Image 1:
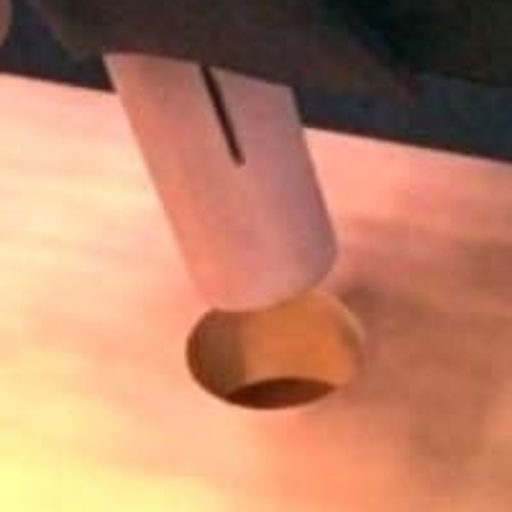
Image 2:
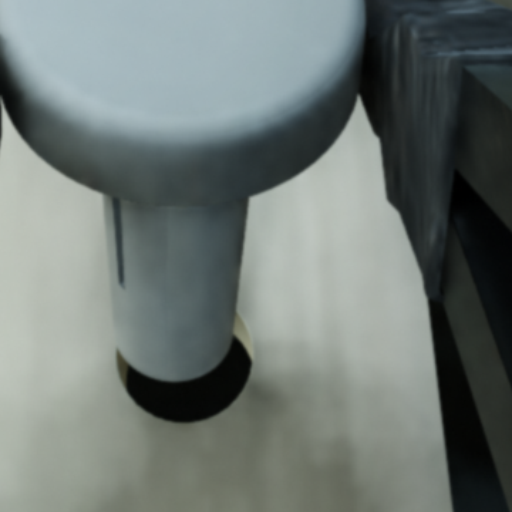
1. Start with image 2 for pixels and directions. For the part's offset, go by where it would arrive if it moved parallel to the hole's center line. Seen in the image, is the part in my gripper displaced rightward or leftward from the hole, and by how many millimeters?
Leftward, 1 mm

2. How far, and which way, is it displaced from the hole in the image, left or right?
1 mm left

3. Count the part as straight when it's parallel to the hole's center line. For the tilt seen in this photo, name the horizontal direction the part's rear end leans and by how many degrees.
Right, 8°

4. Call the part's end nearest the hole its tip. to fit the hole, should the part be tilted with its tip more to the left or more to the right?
right

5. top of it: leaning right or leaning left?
right

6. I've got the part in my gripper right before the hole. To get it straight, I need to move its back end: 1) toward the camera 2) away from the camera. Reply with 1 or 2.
1

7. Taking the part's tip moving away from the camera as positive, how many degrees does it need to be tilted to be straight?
13°

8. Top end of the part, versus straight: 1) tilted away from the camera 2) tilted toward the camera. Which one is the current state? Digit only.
1
